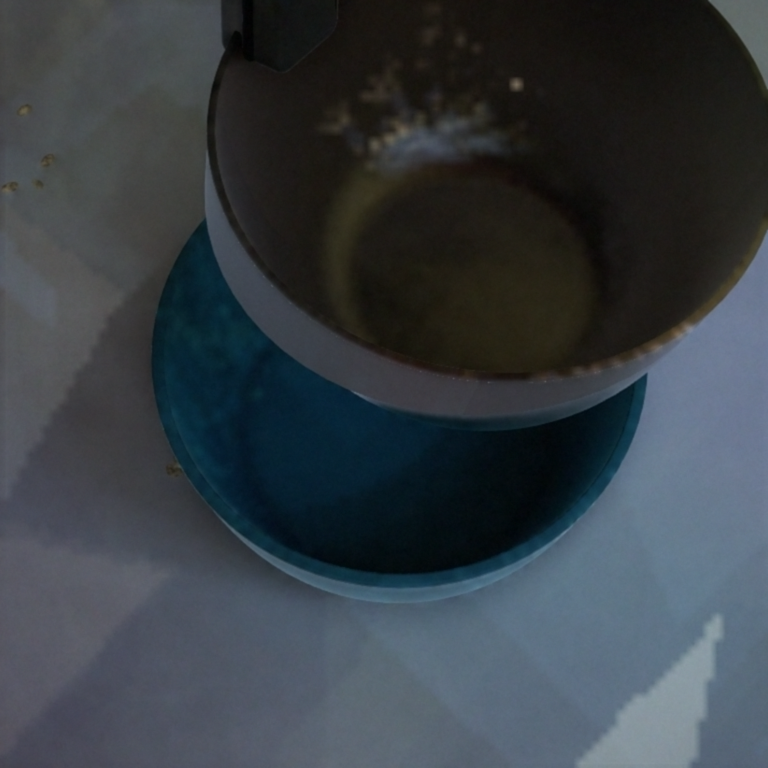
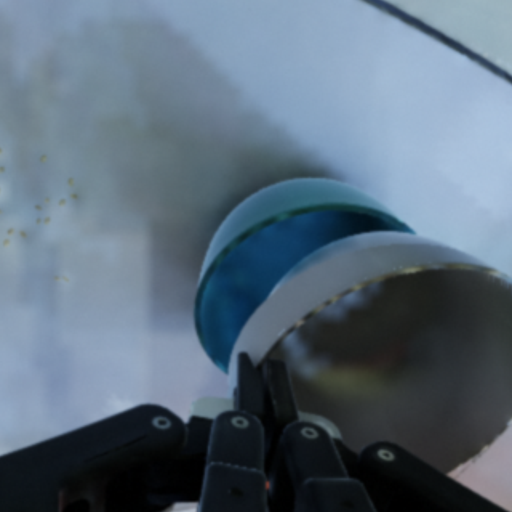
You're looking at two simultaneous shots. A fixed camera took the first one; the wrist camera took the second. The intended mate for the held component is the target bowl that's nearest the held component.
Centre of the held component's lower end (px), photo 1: (468, 283)
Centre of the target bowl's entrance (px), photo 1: (399, 346)
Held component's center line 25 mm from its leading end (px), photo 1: (478, 223)
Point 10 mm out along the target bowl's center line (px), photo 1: (400, 329)
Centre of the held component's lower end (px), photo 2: (356, 309)
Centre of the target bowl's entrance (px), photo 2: (319, 313)
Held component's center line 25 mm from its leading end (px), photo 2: (373, 344)
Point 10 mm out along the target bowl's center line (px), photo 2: (324, 327)
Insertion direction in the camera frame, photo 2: [-0.25, -0.49, 0.84]
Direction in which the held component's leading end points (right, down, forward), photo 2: [-0.27, -0.39, 0.88]
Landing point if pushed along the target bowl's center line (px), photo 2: (347, 288)
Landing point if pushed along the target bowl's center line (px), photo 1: (466, 310)
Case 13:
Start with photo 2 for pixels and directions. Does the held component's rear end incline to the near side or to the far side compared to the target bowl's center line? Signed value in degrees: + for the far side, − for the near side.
-5
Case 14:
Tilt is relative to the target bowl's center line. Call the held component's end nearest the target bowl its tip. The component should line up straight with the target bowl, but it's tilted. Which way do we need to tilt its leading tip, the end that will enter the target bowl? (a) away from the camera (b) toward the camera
b
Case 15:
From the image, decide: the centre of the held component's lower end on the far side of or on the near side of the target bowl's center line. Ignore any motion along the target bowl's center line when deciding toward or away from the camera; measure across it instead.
Near side
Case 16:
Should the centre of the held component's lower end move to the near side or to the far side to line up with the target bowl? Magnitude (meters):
0.0092 m to the far side
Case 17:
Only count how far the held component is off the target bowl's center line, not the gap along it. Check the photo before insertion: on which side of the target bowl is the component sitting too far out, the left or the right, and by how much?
The right, 16.0 mm
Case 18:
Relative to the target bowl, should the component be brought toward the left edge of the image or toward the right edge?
It should be brought toward the left edge.
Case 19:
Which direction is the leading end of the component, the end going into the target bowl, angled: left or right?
left
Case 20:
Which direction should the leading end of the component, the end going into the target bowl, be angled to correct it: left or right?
right
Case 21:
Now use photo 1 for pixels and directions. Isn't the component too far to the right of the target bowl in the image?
Yes
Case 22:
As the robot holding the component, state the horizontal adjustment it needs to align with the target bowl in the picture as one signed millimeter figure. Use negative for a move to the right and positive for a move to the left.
+15.2 mm
